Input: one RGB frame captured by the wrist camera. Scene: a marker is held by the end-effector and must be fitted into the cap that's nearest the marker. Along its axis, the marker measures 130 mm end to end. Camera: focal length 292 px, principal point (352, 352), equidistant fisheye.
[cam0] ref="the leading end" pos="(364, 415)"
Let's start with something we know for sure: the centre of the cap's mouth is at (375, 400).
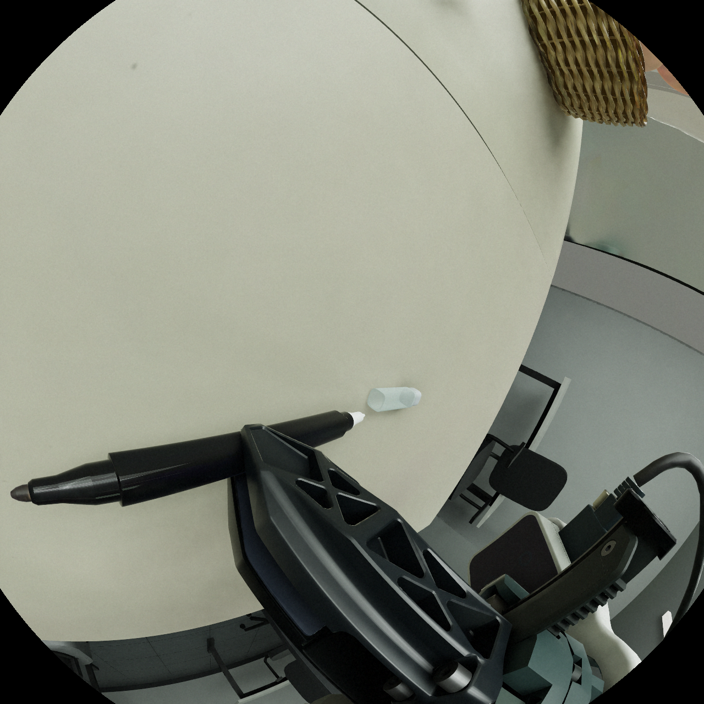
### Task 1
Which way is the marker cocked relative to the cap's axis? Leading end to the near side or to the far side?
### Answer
far side

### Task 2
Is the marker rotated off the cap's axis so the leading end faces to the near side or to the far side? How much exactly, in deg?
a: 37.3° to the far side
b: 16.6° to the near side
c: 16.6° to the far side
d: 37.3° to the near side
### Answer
c

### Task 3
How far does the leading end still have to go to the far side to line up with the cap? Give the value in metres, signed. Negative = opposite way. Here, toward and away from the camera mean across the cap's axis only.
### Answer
0.0010

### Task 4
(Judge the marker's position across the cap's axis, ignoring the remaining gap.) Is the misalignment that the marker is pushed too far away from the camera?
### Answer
No

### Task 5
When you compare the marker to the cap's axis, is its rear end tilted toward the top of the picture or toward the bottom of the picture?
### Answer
down

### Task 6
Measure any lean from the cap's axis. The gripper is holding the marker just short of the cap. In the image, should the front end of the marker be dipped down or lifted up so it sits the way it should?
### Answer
down

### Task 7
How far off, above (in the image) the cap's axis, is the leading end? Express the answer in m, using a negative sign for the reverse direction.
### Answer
-0.0066

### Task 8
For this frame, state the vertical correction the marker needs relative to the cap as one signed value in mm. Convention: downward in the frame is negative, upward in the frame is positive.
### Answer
+6.6 mm
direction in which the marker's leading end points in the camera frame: [0.49, 0.04, 0.87]
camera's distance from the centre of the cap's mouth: 14.5 cm
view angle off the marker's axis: 28.7°
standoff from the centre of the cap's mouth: 0.0102 m
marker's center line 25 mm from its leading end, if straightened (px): (321, 420)
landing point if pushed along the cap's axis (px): (378, 413)
